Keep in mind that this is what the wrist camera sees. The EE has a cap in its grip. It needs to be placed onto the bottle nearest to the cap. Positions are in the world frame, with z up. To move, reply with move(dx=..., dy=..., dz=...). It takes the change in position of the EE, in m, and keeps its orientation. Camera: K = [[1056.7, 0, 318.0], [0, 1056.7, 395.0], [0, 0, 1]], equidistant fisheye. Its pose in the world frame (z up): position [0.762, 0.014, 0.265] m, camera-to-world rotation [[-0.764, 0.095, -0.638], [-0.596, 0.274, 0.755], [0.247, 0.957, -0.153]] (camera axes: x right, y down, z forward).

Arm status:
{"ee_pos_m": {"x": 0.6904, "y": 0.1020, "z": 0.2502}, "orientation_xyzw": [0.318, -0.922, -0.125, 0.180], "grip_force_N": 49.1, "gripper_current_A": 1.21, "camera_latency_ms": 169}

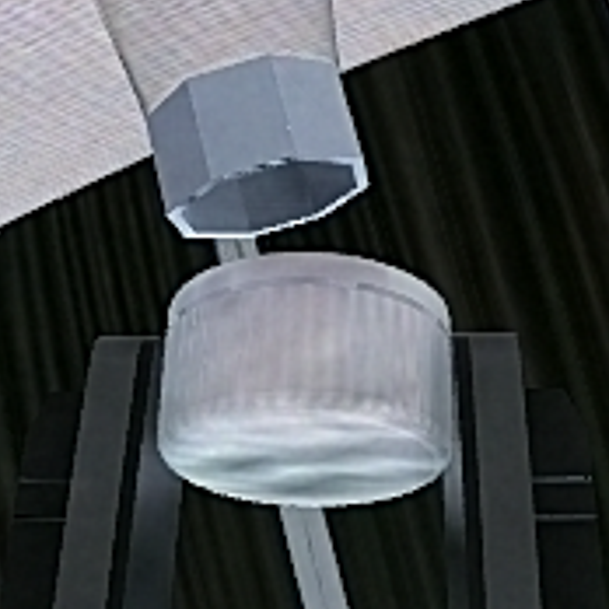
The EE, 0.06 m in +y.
move(dx=0.0000, dy=0.0600, dz=0.0000)
